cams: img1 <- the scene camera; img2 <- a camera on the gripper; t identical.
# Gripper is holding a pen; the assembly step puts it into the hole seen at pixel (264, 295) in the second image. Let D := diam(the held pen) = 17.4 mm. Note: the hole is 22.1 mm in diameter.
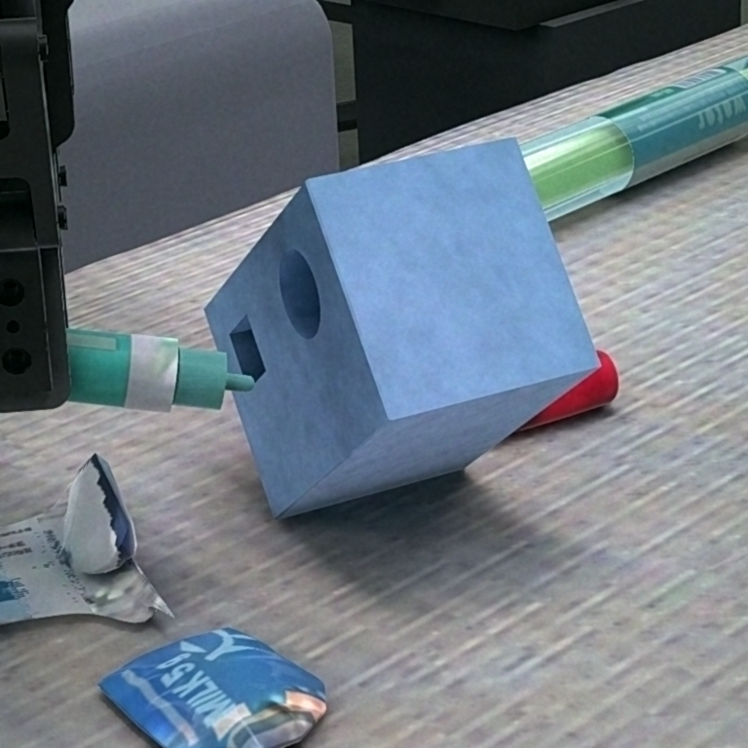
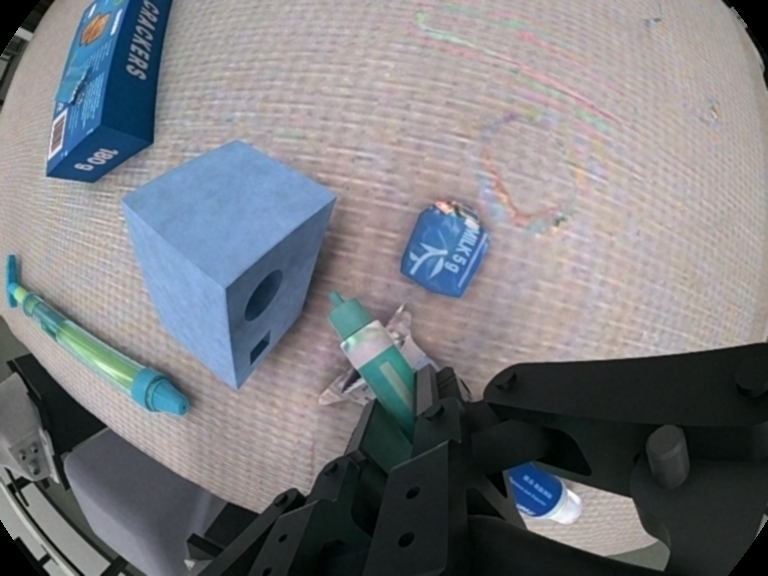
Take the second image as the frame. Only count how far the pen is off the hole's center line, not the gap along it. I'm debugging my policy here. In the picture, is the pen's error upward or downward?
Upward
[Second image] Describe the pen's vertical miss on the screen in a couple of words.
Too far up
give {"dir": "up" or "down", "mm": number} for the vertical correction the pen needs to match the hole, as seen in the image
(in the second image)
{"dir": "down", "mm": 15.2}
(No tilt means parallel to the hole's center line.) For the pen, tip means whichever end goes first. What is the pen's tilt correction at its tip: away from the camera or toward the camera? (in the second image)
The tip needs 6° toward the camera.
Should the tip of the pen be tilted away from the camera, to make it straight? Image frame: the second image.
No
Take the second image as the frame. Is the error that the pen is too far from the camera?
Yes
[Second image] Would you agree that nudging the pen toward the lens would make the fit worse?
No
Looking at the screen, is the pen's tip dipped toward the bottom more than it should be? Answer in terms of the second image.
No
